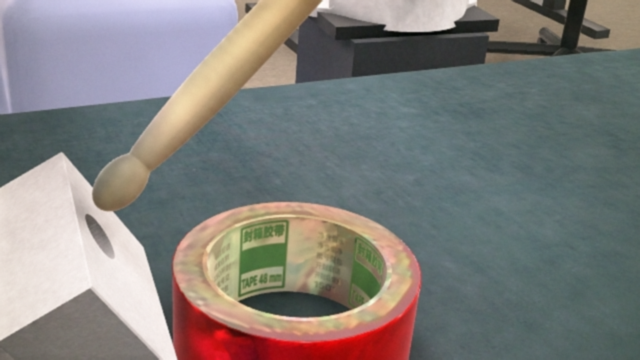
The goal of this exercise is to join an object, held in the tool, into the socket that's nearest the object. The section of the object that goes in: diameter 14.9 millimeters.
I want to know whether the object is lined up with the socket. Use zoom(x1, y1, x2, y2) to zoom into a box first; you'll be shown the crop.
zoom(0, 50, 260, 310)
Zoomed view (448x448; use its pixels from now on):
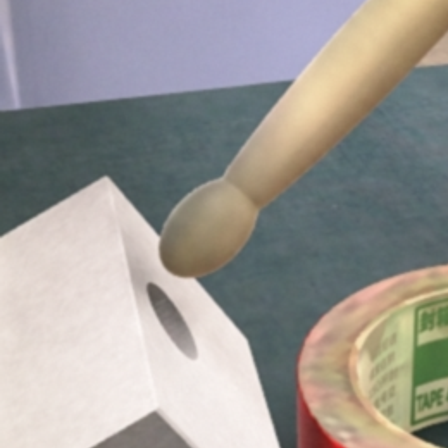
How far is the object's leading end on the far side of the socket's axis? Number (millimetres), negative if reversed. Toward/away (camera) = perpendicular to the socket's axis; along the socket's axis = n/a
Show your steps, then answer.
Leading end at (167,271), socket at (172,321)
Gap along the axis ≈ 5.4 mm
Pushed straight in, it lands at (143,285)
Its miss has a component of 5.6 px nearer to the camera
Scale that way ≈ 1.24 px/mm
Offset = 5.6 / 1.24 = 4.5 mm
Answer: -4.5
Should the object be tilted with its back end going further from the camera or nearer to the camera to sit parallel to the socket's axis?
Nearer
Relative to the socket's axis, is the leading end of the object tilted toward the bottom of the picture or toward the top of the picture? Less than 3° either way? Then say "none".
Down
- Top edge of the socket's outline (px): (148,282)
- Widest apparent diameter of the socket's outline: 91 px
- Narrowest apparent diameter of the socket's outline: 22 px
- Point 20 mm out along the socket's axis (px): (259,270)
